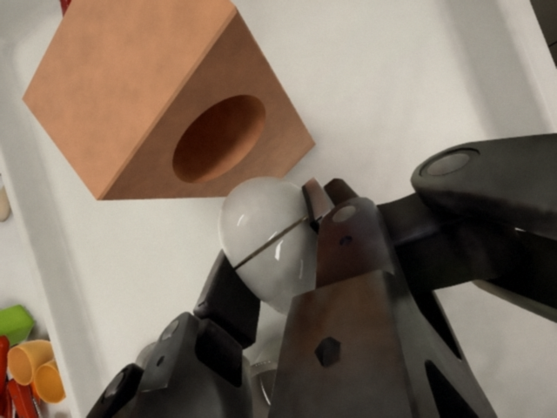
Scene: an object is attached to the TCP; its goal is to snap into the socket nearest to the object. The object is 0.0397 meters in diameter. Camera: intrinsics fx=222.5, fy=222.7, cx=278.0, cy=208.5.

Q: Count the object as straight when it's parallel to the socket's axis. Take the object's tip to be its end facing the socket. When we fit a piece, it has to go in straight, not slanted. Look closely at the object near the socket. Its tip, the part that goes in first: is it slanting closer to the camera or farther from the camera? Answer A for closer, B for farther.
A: A

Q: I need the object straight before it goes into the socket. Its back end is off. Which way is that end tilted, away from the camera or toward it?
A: Away from the camera.

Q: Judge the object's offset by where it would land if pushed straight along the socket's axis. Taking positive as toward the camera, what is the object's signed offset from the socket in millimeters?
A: -10 mm

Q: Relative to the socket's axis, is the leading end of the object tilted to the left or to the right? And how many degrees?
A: 6° right

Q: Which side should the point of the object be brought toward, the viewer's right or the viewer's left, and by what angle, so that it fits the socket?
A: The viewer's left, 6°

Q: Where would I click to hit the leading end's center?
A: (239, 186)

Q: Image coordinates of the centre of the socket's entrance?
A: (223, 144)

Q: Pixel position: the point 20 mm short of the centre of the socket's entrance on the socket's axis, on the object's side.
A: (259, 183)

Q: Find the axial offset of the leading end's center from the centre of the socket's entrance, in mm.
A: 12

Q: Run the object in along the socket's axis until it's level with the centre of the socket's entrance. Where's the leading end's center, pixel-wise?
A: (220, 164)
